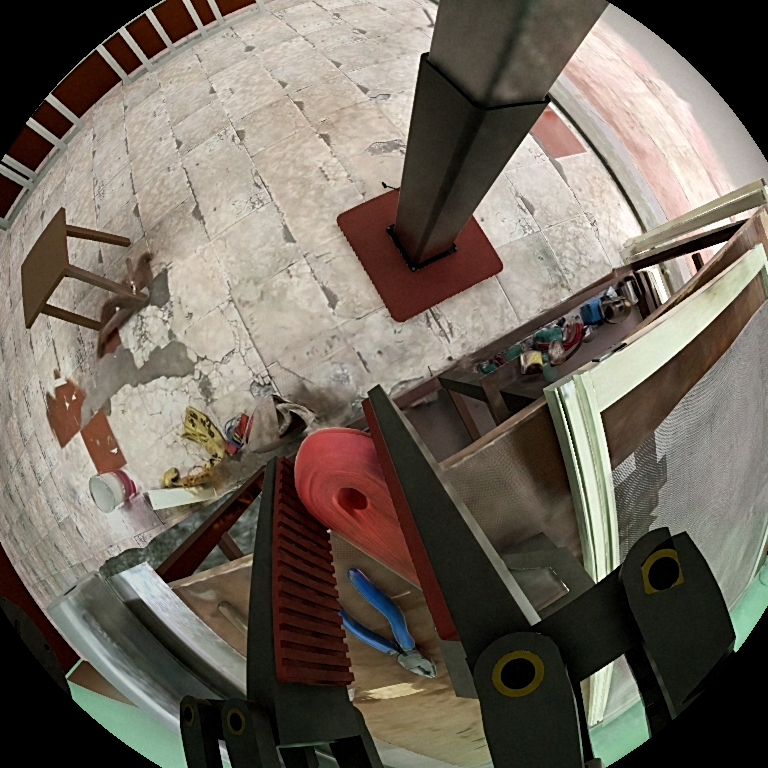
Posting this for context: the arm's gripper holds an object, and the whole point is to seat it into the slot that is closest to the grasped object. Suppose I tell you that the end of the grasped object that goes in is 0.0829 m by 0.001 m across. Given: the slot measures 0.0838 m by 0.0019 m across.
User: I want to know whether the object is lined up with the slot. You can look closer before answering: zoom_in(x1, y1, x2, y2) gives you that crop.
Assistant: zoom_in(240, 338, 670, 768)
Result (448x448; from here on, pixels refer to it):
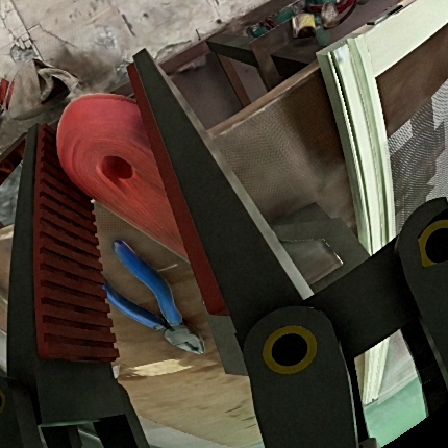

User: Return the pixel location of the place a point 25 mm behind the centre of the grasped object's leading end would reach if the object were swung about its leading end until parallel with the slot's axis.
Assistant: [285, 286]

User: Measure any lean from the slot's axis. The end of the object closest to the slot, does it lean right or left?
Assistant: It leans right.

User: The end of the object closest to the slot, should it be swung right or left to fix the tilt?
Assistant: It should be swung left.

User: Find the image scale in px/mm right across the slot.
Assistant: 1.4

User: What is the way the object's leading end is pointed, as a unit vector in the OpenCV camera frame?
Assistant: [0.57, 0.74, 0.36]

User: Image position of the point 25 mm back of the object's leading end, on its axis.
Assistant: [281, 288]

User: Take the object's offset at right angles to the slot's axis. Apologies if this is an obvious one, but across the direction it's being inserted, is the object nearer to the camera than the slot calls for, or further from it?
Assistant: nearer

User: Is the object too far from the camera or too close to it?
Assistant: Too close to the camera, by 1.4 mm.

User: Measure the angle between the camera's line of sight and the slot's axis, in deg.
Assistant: 16.7

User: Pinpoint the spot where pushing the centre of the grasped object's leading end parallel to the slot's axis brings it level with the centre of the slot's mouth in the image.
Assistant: [292, 297]

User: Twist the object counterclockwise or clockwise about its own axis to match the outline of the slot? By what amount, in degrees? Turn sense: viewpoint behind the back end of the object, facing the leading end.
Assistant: 2.2 degrees counterclockwise

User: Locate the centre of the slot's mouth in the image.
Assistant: [290, 296]

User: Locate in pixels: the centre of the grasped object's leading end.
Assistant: [291, 295]
